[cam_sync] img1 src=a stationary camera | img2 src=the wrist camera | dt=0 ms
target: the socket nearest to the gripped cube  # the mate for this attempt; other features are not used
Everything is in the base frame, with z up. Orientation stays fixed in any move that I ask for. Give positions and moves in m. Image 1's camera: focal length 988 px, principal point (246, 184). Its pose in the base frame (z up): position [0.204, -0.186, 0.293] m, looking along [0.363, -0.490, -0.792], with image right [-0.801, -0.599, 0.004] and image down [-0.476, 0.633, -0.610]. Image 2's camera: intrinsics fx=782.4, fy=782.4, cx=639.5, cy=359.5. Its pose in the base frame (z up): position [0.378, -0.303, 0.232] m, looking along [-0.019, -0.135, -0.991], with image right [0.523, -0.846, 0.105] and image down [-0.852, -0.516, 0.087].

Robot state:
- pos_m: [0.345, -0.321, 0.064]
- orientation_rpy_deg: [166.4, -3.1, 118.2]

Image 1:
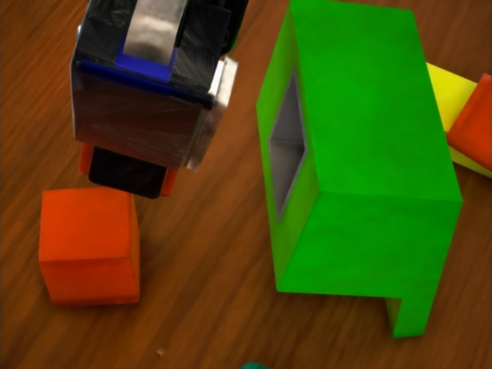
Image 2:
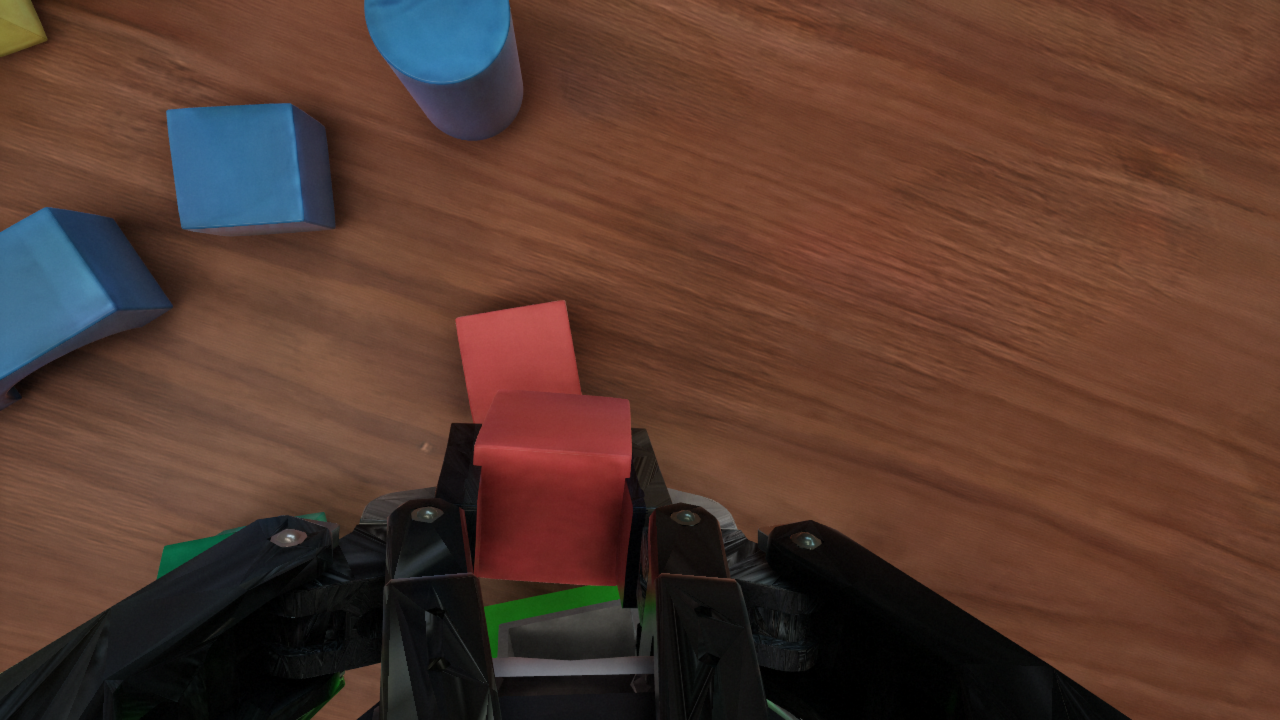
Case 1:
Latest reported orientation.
[166.4, -3.1, 118.2]

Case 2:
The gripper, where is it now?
[0.345, -0.321, 0.064]
